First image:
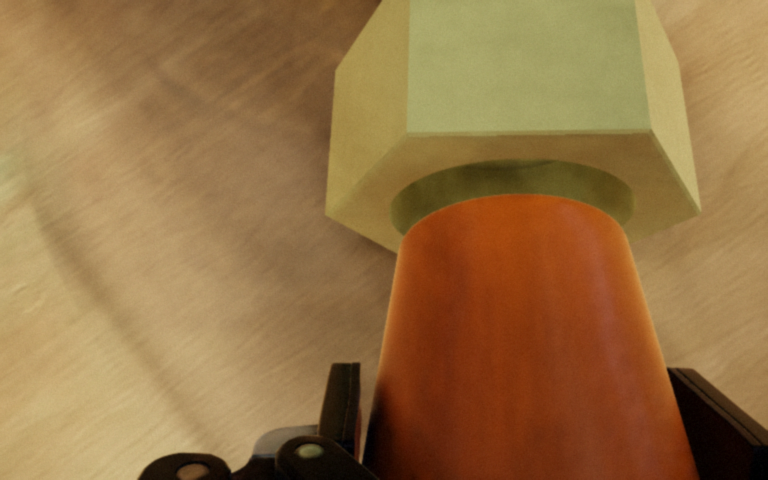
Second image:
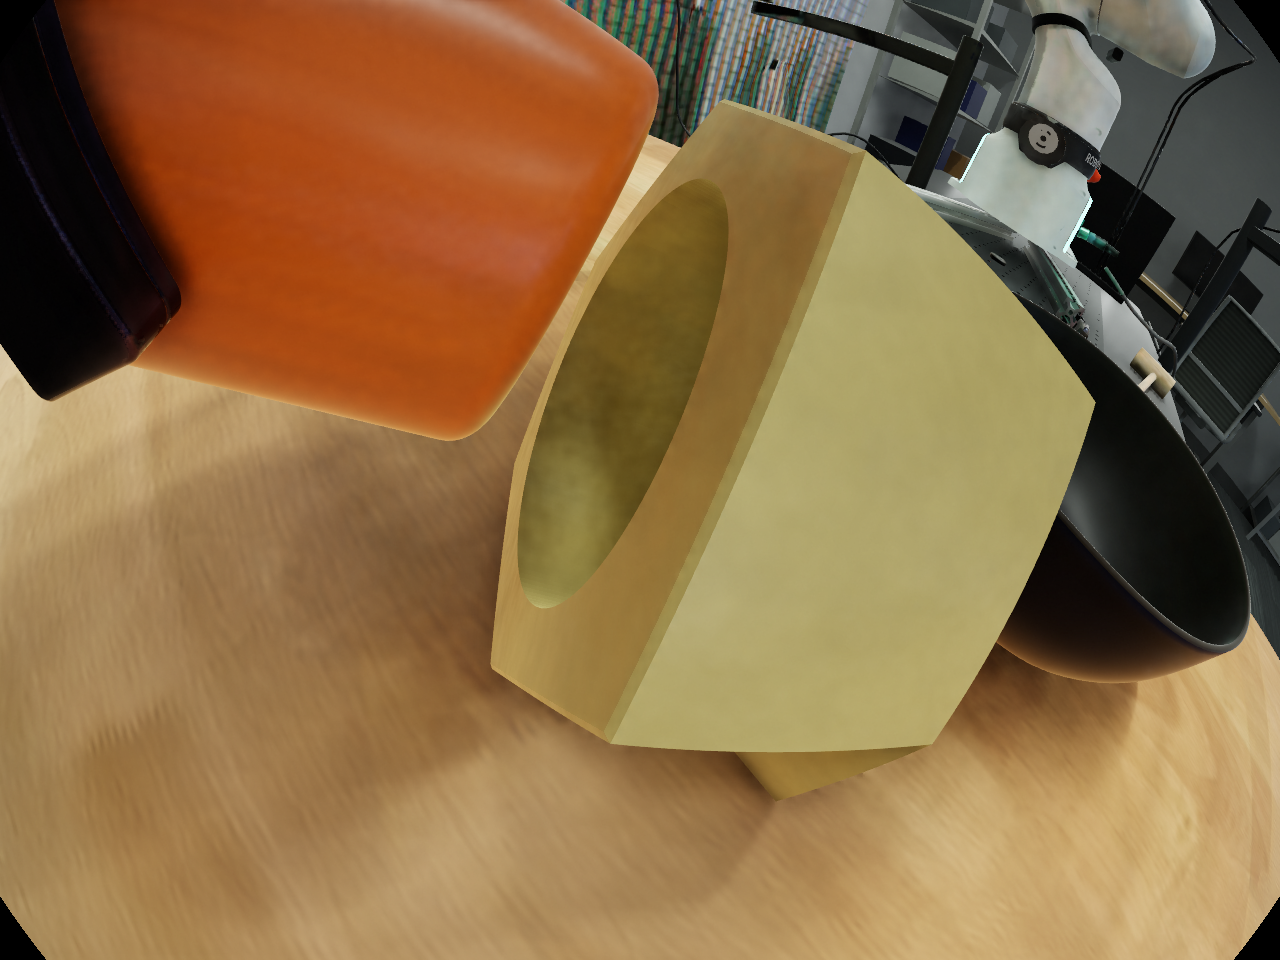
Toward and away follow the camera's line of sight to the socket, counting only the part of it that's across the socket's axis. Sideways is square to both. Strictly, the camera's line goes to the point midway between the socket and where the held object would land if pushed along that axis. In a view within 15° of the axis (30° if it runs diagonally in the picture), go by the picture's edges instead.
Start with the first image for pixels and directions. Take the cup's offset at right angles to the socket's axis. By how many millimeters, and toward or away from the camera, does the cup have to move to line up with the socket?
15.7 mm away from the camera.

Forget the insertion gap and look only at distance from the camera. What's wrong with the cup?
Too close to the camera.

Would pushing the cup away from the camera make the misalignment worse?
No

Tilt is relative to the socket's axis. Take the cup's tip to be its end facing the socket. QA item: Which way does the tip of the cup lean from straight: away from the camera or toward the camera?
The tip leans 4° away from the camera.
